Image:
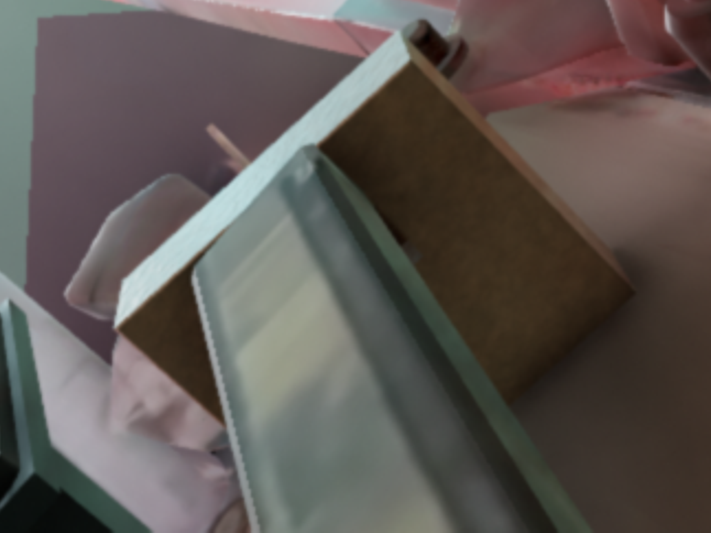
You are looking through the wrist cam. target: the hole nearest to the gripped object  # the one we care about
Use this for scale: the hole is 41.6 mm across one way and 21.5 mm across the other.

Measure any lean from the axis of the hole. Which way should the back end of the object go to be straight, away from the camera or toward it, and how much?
Away from the camera, 5 degrees.
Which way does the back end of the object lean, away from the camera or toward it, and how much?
Toward the camera, 5 degrees.
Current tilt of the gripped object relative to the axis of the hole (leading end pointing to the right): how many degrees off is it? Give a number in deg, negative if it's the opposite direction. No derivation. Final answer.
-12
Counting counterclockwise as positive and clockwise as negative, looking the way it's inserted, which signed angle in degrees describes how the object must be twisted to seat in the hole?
-2°
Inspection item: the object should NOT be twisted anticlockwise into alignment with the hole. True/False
True
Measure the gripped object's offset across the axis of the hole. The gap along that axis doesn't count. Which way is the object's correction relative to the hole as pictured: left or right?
Right
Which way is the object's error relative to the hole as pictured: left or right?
Left
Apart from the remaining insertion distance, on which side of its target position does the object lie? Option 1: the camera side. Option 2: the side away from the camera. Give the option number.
1
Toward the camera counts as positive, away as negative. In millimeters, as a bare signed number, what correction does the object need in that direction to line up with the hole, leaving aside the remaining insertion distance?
-16
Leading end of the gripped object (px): [275, 231]
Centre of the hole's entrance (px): [317, 287]
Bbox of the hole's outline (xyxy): [207, 186, 424, 385]
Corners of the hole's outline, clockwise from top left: [207, 320], [355, 186], [424, 254], [279, 385]
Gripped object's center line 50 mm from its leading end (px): [343, 332]
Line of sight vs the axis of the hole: 28°
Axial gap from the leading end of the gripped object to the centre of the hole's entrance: 4 mm
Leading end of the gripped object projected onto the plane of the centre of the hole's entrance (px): [274, 221]
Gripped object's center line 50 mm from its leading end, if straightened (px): [282, 369]
